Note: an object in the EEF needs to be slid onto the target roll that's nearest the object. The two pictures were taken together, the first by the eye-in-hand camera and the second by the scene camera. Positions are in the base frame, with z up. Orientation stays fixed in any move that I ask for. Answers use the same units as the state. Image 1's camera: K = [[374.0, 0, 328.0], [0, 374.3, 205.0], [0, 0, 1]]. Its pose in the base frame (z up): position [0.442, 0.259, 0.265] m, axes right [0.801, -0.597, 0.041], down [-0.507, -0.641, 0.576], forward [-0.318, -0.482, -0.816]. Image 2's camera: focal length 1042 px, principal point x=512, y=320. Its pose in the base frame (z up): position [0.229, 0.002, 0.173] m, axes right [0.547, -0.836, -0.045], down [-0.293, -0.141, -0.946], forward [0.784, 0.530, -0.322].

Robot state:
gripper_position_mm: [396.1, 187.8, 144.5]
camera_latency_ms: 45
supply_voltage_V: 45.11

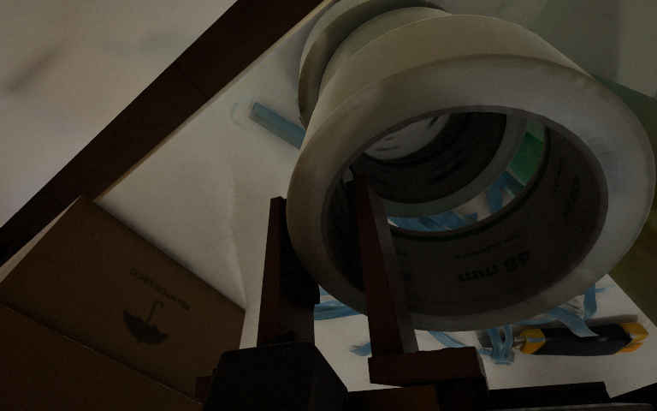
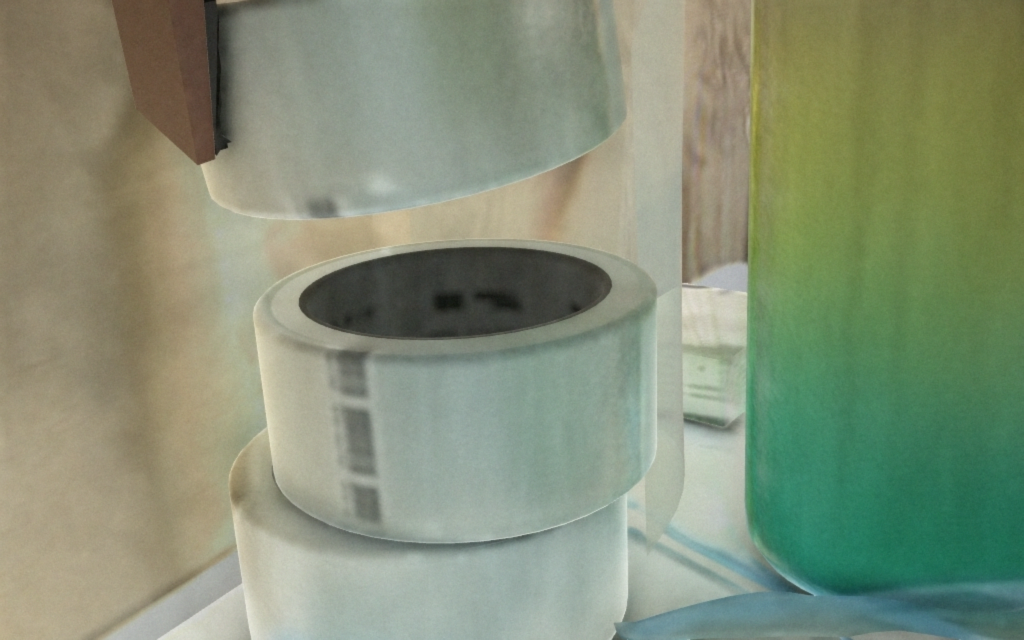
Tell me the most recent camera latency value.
45 ms
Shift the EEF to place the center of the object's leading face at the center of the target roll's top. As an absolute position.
[395.6, 178.7, 108.0]
